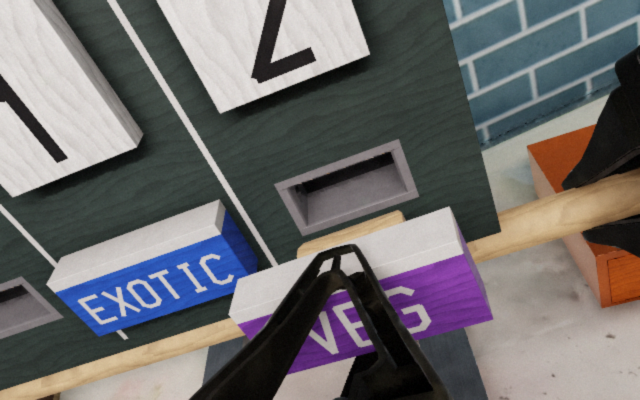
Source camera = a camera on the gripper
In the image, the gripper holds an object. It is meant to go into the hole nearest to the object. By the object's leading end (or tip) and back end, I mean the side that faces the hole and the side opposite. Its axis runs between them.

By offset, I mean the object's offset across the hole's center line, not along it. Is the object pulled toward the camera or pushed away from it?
pushed
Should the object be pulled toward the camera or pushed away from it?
pulled
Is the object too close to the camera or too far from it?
Too far
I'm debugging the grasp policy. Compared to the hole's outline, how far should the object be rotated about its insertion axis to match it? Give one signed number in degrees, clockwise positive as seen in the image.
5°
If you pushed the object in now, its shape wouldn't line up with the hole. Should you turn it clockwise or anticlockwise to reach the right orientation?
Turn it clockwise.
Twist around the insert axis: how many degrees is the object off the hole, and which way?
5°, counterclockwise
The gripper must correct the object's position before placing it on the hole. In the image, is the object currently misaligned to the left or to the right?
To the right
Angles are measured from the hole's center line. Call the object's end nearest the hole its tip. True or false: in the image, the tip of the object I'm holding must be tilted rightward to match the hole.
False
